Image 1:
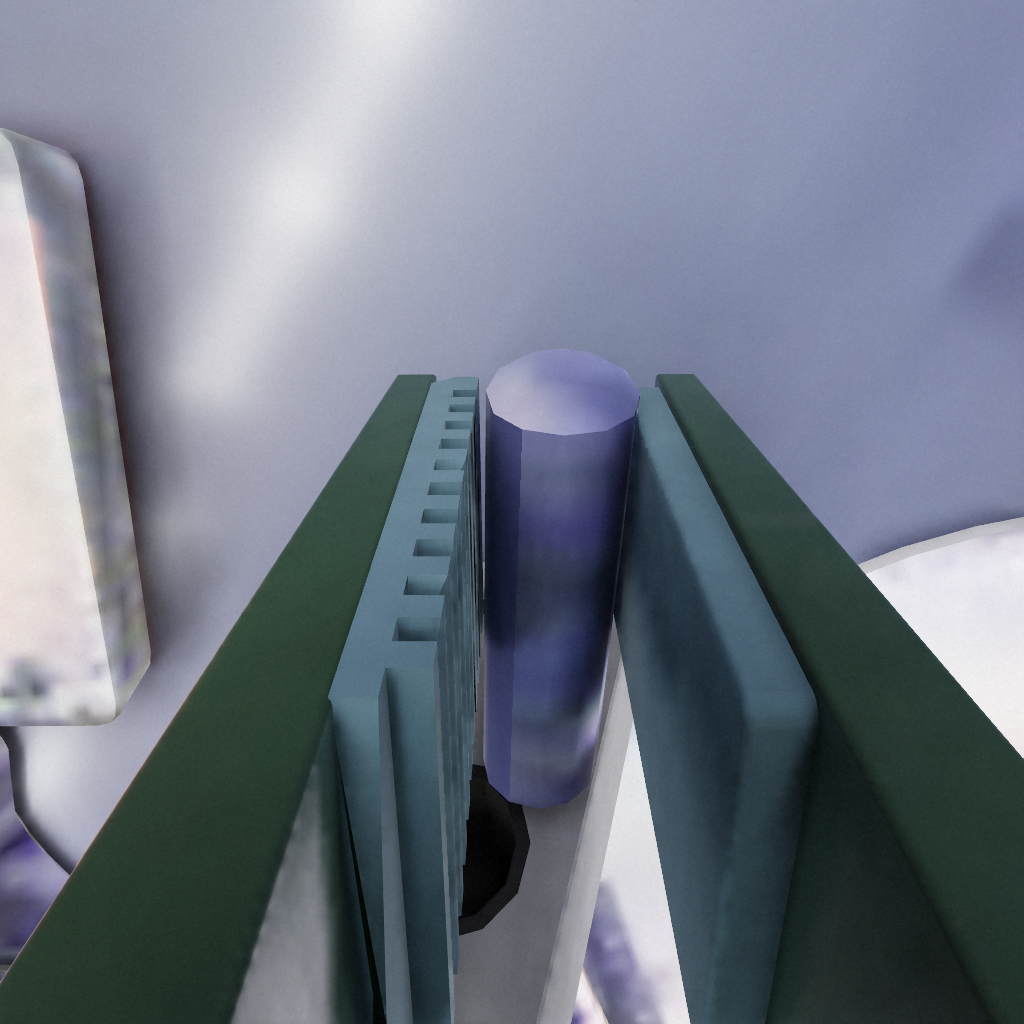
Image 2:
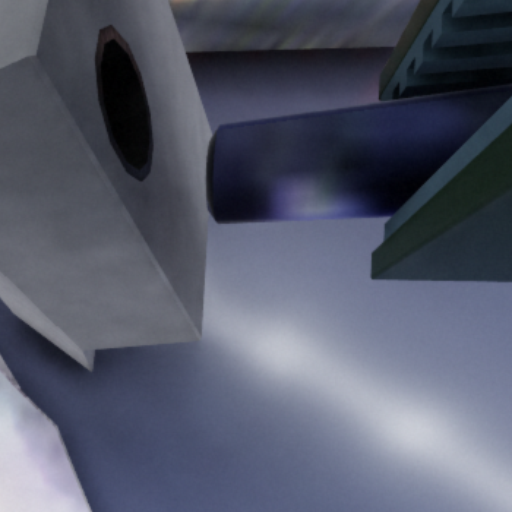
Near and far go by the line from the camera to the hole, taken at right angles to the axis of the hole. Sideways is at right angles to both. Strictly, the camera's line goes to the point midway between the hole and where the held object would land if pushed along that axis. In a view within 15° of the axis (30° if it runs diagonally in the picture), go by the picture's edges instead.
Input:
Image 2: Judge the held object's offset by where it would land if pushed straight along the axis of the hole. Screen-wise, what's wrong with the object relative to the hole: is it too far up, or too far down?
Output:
It's too far down on the screen.

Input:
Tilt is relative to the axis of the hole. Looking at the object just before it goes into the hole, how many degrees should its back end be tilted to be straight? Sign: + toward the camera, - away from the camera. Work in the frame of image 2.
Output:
+4°

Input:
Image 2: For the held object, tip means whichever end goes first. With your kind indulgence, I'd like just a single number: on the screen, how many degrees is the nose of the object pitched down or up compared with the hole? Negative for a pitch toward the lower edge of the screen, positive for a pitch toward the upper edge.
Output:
+9°

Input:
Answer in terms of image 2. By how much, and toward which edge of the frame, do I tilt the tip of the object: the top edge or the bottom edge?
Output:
9° toward the bottom edge

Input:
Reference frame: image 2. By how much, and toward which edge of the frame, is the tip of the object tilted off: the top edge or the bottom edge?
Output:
9° toward the top edge
